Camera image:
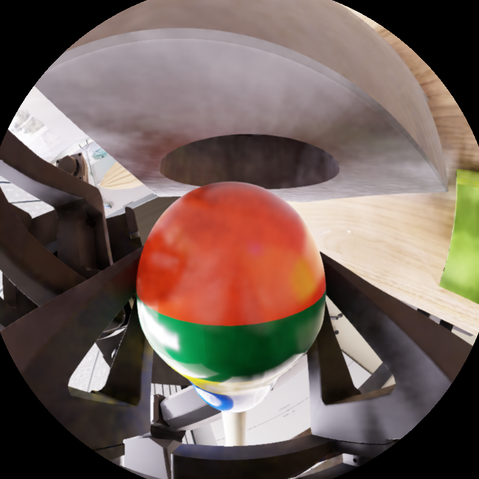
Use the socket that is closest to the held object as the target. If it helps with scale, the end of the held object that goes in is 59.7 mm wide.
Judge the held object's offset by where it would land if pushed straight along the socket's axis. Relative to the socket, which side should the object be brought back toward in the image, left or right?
Right
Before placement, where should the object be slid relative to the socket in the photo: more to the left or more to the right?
It should be slid more to the right.
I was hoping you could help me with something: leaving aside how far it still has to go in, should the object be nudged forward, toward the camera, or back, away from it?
back
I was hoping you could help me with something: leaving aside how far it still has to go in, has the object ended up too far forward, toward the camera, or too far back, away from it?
forward
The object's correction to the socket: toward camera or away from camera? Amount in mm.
Away from camera, 8.1 mm.
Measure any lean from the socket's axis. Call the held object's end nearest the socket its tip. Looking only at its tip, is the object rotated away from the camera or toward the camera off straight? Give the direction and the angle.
Away from the camera, 2°
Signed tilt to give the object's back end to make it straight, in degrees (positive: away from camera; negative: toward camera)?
+2°
